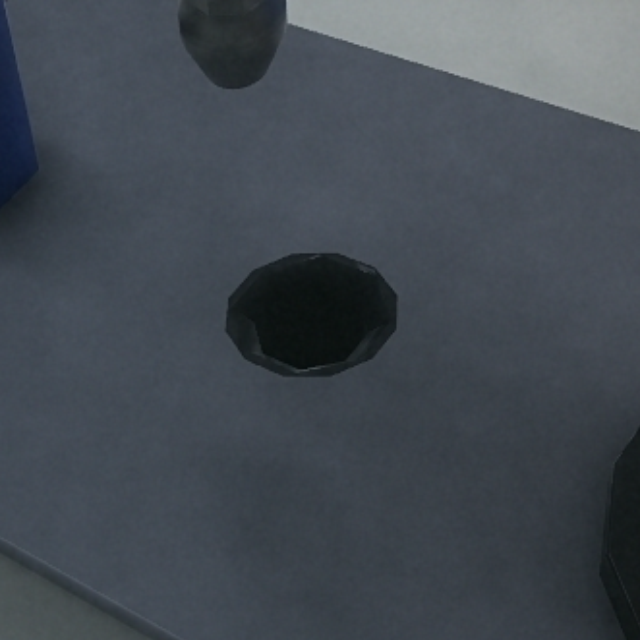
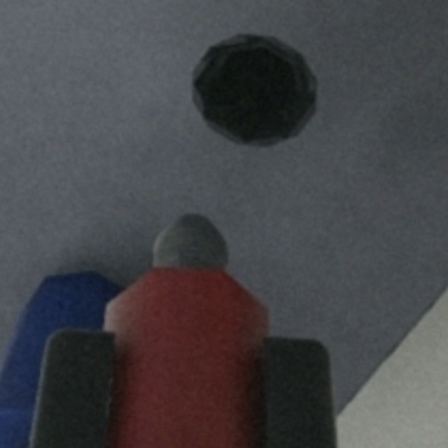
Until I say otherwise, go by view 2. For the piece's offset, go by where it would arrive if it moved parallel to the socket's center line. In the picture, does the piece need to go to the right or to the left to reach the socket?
It needs to go to the right.

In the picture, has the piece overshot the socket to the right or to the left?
It has overshot to the left.

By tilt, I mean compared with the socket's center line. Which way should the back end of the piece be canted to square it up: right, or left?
It should be canted left.

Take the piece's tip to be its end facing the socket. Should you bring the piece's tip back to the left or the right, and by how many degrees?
The right, 7°

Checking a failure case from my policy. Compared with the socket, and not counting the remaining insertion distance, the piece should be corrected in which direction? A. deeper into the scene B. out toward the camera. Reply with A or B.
B
